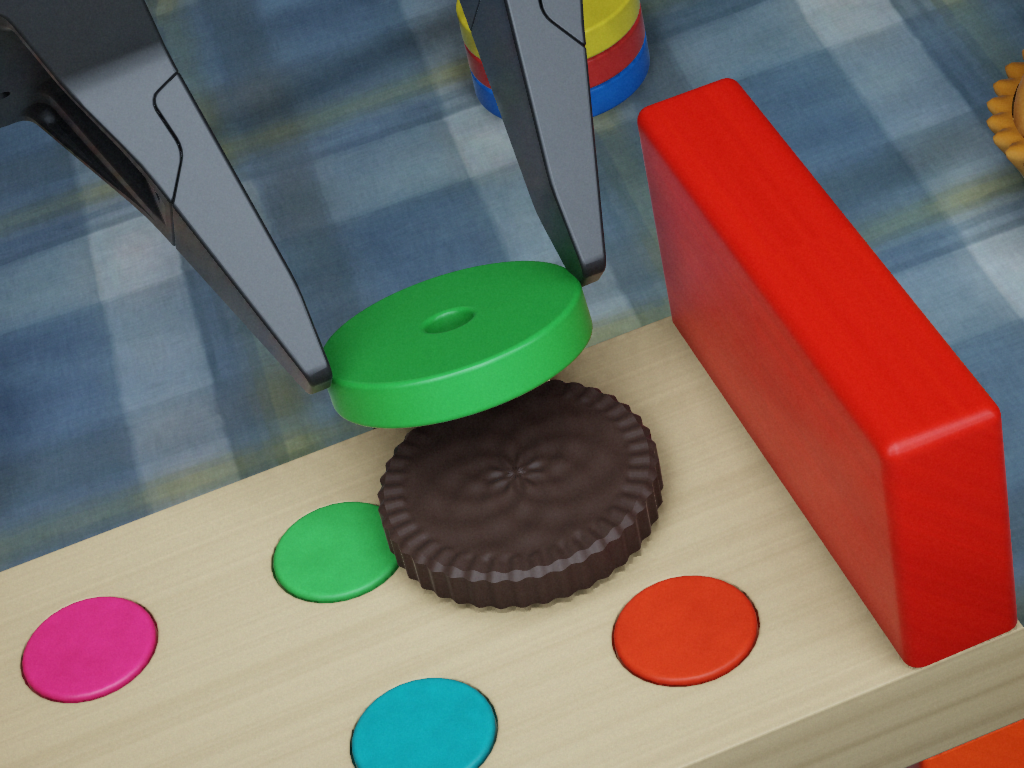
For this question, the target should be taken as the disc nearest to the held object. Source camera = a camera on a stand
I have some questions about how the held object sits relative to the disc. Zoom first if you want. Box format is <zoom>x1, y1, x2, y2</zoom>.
<zoom>130, 158, 740, 768</zoom>
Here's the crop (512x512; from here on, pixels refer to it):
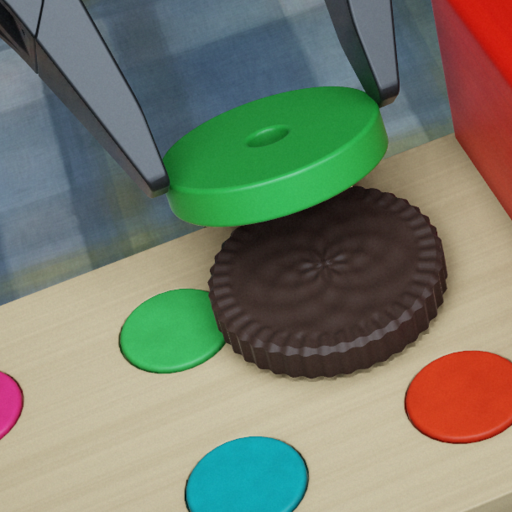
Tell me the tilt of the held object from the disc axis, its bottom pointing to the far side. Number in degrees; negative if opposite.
-18
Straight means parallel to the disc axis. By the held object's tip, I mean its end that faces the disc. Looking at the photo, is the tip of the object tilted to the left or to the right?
To the right.
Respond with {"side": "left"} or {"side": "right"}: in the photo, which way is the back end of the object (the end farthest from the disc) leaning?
{"side": "left"}
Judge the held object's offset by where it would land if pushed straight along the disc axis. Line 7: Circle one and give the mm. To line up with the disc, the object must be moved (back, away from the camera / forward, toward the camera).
Forward, toward the camera, 9.5 mm
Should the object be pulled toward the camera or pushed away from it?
pulled
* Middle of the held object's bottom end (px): [279, 172]
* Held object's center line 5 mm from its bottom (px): [271, 149]
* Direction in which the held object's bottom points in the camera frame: [0.28, 0.88, 0.38]
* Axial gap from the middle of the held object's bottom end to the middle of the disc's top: 16.0 mm
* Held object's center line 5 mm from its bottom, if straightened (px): [274, 152]
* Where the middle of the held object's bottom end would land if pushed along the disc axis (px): [295, 233]
